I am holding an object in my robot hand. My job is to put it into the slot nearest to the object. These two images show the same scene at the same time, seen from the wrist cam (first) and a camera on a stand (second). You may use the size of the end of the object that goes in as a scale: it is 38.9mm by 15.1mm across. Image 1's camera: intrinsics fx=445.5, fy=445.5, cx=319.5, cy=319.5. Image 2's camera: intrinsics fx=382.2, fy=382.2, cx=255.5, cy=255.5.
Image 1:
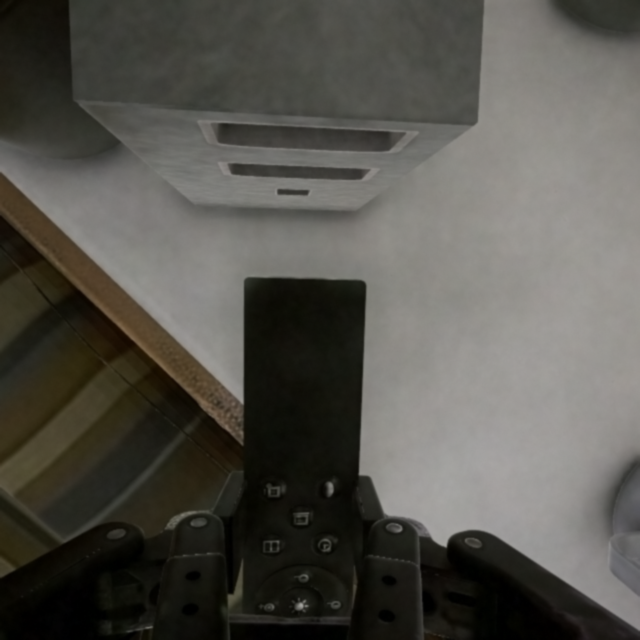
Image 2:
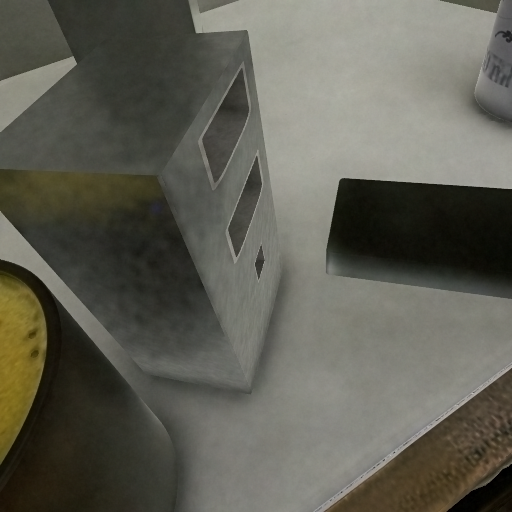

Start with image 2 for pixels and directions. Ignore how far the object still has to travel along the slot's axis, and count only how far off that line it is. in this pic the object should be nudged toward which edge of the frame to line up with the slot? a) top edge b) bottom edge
a
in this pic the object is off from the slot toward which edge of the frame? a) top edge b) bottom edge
b
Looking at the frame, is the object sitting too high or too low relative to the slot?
Too low
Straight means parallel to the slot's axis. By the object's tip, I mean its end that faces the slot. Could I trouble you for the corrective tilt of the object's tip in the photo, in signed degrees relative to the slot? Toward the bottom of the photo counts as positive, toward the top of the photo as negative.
+2°
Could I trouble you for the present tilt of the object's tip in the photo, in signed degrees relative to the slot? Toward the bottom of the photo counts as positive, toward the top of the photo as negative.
-2°
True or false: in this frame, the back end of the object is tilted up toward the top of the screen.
False
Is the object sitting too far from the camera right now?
Yes
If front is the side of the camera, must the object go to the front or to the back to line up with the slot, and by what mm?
To the front, 9.6 mm.
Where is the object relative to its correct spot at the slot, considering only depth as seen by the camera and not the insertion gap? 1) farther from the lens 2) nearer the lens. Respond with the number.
1
